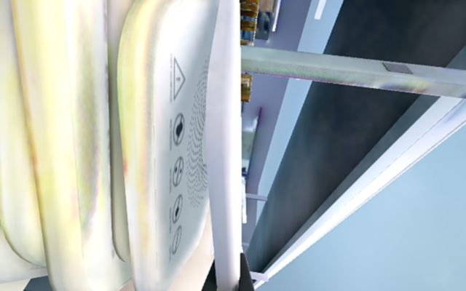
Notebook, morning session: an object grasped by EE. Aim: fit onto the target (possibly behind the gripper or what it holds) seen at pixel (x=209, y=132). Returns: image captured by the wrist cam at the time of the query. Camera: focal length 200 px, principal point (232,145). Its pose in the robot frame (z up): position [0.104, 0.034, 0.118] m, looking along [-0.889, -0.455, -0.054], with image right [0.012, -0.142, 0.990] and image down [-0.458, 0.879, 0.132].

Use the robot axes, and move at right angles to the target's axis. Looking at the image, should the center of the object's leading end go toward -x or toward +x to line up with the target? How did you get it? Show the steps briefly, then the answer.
Move toward the bottom of the picture ≈ -15.4 mm, along [-0.46, 0.89, 0.00]
Move away from the viewer ≈ -0.7 mm, along [-0.89, -0.46, 0.00]
x: -15.4 × -0.46 + -0.7 × -0.89 = 7.7 mm
Answer: +x
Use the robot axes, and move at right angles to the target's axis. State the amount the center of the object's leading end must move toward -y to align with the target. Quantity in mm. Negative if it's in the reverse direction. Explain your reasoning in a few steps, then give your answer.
Move toward the bottom of the picture ≈ -15.4 mm, along [-0.46, 0.89, 0.00]
Move away from the viewer ≈ -0.7 mm, along [-0.89, -0.46, 0.00]
y: -15.4 × 0.89 + -0.7 × -0.46 = -13.4 mm
Answer: +13.4
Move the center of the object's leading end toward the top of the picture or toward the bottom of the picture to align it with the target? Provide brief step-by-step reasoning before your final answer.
Leading end at (230,150), target at (209,132)
Gap along the axis ≈ 22.6 mm
Pushed straight on, it lands at (207,147)
Its miss has a component of 15.6 px toward the bottom of the picture
Scale that way ≈ 1.01 px/mm
Offset = 15.6 / 1.01 = 15.4 mm
Answer: up
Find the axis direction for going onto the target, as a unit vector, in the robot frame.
[0.00, 0.00, -1.00]
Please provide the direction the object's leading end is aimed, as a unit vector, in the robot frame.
[-0.06, 0.13, -0.99]
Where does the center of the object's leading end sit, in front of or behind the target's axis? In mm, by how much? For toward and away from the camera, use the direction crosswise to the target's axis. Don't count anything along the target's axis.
Can't tell exactly from this view: probably between 8.0 mm in front and 14.0 mm behind. I'd look again from closer, or from another side.
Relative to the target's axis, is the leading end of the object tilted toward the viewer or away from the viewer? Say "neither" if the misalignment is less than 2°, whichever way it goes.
neither
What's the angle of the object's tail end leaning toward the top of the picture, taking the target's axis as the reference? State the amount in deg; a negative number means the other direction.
+8
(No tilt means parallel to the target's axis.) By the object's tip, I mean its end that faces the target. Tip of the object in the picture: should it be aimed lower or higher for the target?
higher
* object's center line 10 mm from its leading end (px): (240,150)
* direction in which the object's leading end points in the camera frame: [-1.00, 0.01, 0.05]
